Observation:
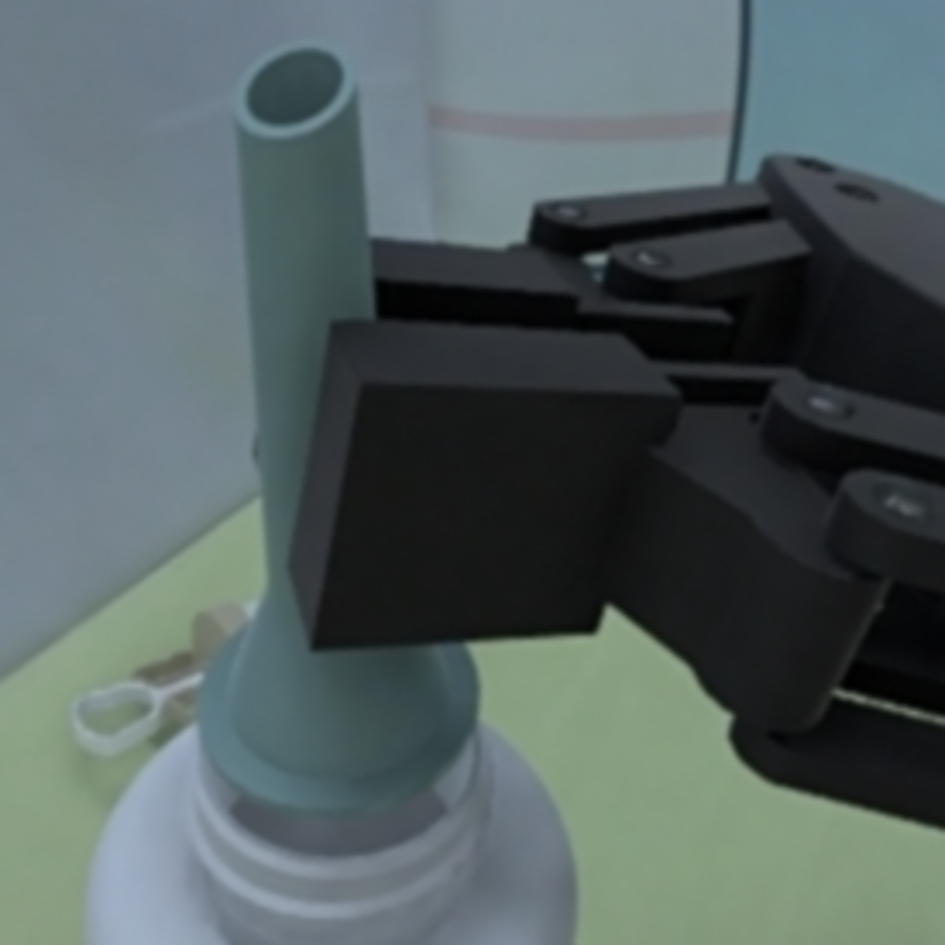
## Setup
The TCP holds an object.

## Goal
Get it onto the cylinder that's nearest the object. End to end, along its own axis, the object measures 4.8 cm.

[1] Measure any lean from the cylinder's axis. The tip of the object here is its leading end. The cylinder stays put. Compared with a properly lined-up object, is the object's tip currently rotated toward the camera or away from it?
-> The tip is rotated 2° away from the camera.

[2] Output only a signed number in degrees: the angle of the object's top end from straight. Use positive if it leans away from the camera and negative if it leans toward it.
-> -2

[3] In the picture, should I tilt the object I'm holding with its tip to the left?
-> Yes
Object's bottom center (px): (340, 697)
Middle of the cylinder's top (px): (341, 739)
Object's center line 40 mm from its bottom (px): (303, 202)
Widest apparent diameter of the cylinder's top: 299 px
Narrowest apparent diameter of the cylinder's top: 233 px
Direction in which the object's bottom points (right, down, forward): [0.00, 0.85, 0.53]
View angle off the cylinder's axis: 42°
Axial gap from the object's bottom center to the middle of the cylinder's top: 4.7 mm
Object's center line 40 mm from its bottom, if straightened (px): (343, 195)
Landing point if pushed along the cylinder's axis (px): (339, 740)
